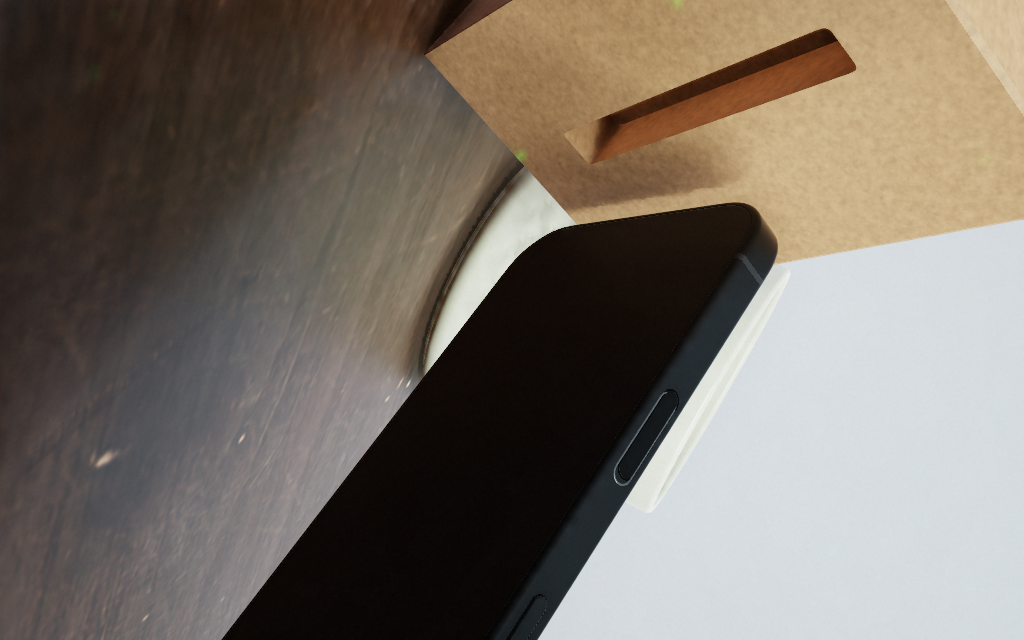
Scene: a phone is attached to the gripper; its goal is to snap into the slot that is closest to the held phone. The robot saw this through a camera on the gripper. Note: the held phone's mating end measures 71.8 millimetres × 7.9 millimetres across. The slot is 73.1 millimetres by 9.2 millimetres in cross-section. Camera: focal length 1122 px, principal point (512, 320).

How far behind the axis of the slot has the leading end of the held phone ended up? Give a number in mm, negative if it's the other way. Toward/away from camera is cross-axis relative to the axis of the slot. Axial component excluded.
27.2
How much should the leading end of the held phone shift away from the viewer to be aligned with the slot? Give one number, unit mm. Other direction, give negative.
-27.2
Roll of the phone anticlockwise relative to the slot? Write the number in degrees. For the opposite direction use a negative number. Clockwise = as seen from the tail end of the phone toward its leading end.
-5
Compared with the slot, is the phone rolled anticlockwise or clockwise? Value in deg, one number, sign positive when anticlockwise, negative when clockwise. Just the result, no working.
-5
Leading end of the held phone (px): (653, 226)
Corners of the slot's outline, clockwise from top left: (562, 133), (827, 25), (859, 69), (589, 165)
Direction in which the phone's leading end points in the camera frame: [0.54, -0.73, 0.42]
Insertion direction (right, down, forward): [0.54, -0.73, 0.42]
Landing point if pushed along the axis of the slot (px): (673, 197)
